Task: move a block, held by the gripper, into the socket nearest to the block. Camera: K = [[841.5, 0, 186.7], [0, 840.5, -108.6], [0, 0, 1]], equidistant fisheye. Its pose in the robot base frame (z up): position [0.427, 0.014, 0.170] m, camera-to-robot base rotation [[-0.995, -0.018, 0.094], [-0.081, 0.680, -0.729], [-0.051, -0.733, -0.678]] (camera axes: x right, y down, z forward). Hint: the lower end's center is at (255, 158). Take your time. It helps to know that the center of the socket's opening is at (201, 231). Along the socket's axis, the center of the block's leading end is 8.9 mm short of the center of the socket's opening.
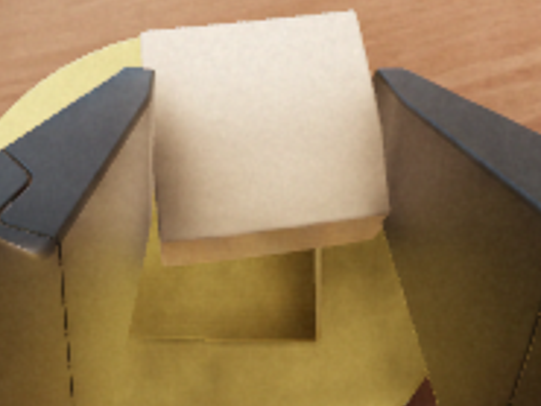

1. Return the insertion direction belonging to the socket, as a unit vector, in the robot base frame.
[0.00, 0.00, -1.00]

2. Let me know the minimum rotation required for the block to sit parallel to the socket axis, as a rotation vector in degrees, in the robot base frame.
[11, 4, 0]

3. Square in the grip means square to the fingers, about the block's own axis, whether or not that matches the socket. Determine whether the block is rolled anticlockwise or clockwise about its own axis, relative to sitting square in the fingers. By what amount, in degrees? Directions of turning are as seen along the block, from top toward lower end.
7 degrees anticlockwise

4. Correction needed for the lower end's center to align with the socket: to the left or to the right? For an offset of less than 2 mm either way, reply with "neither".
Left

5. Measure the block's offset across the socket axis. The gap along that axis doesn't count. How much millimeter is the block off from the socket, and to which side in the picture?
7.9 mm to the right

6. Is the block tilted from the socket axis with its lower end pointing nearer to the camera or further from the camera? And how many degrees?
11 degrees further

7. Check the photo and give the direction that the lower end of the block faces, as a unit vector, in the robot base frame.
[0.07, -0.19, -0.98]

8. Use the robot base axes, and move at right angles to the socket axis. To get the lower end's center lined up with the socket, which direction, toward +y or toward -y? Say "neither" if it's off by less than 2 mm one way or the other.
+y

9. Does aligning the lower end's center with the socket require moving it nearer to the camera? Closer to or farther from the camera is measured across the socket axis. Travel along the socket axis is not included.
Yes

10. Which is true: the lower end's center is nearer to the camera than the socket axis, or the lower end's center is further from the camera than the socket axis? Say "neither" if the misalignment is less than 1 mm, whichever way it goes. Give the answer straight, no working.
Further

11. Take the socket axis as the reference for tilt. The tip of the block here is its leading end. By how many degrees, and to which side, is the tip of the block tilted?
3° to the left

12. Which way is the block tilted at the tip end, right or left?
Left

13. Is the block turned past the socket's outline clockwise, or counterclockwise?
counterclockwise

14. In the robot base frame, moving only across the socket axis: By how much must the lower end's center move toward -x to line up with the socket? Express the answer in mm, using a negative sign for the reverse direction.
-7.4

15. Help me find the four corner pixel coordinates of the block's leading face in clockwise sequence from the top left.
(143, 77), (337, 57), (374, 240), (162, 268)

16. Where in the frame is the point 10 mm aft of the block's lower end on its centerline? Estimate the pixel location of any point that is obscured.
(261, 135)

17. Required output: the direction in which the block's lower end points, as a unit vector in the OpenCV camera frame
[-0.01, 0.59, 0.81]

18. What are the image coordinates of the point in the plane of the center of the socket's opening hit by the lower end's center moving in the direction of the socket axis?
(254, 187)
